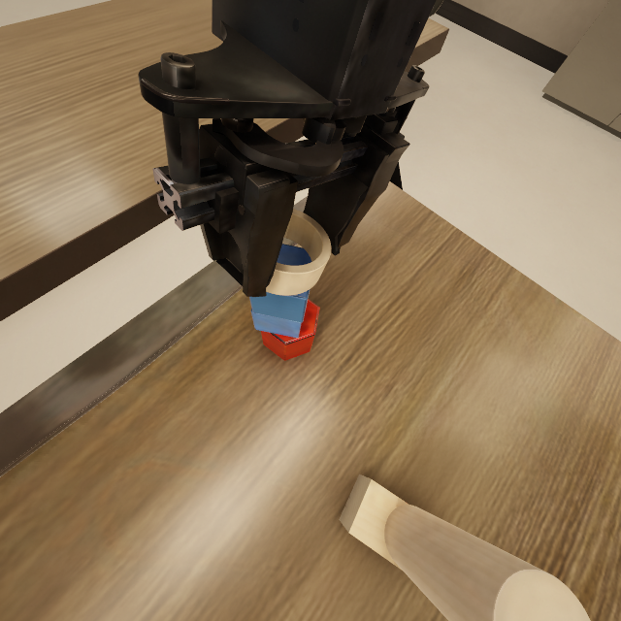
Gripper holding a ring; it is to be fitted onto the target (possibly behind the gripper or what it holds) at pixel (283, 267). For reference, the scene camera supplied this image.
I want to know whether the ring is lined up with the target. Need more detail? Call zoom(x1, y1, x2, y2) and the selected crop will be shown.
zoom(190, 160, 340, 310)
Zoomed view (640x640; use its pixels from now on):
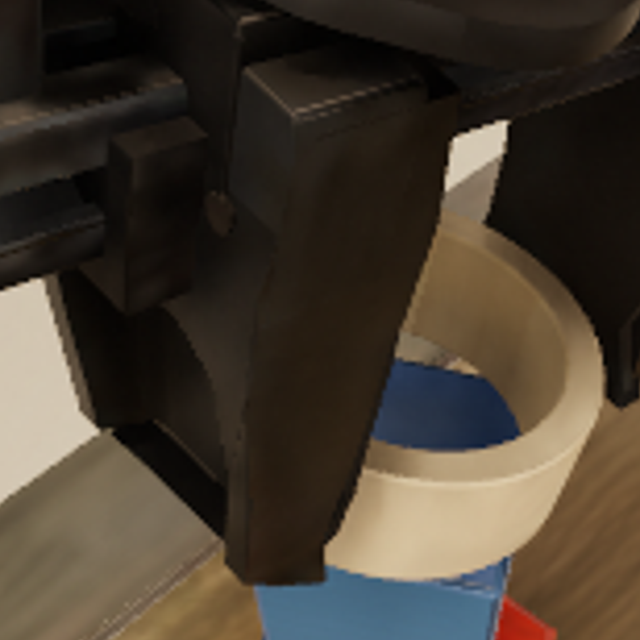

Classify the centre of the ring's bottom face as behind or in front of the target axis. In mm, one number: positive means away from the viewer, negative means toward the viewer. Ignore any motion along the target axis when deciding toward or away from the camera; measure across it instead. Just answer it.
-1

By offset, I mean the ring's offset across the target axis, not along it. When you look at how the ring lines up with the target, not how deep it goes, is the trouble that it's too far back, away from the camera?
No

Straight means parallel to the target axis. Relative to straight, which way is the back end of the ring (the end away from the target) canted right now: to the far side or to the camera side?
Far side

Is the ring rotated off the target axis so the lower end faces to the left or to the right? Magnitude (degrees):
left, 11.7 degrees

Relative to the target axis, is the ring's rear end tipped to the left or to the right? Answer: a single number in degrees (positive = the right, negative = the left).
11.7

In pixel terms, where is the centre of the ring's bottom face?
(381, 430)

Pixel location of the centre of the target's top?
(399, 459)

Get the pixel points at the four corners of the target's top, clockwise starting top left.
(305, 333), (547, 385), (502, 598), (235, 542)

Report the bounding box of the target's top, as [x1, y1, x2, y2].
[235, 333, 547, 598]

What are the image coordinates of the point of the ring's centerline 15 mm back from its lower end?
(412, 327)

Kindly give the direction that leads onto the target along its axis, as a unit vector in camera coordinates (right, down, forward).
[-0.10, 0.42, 0.90]

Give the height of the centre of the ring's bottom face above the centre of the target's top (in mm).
8 mm

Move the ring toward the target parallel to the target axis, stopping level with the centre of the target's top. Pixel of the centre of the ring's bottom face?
(382, 469)

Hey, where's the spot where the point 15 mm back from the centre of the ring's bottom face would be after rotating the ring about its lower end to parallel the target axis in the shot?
(381, 341)
